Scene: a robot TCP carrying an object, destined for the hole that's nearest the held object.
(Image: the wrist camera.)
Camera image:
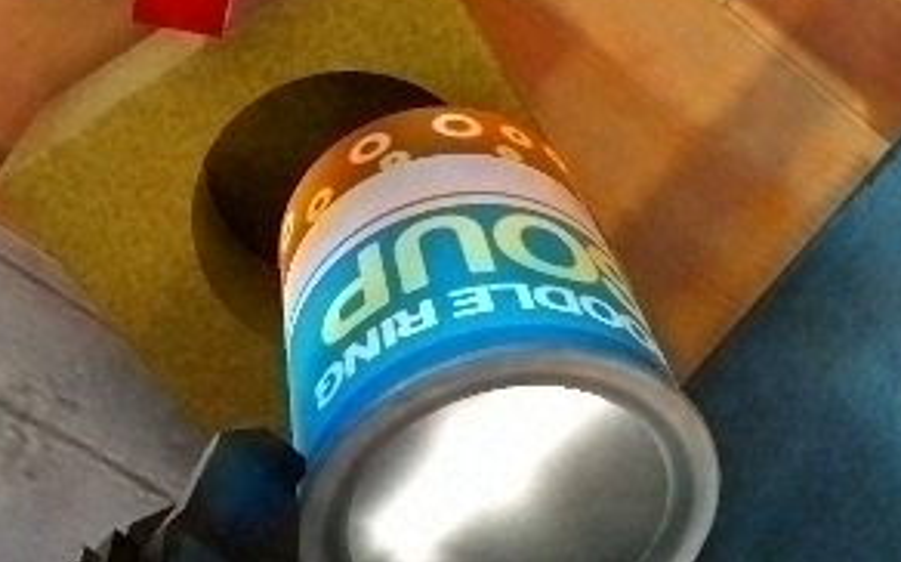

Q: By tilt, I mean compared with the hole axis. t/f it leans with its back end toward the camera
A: false

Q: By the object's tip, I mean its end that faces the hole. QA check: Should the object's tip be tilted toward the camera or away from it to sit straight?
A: The tip should be tilted 9° away from the camera.

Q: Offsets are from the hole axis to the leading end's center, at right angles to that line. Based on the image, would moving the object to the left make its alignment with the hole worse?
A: No

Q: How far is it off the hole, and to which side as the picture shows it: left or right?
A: 16.5 mm to the right

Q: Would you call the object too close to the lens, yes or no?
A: No
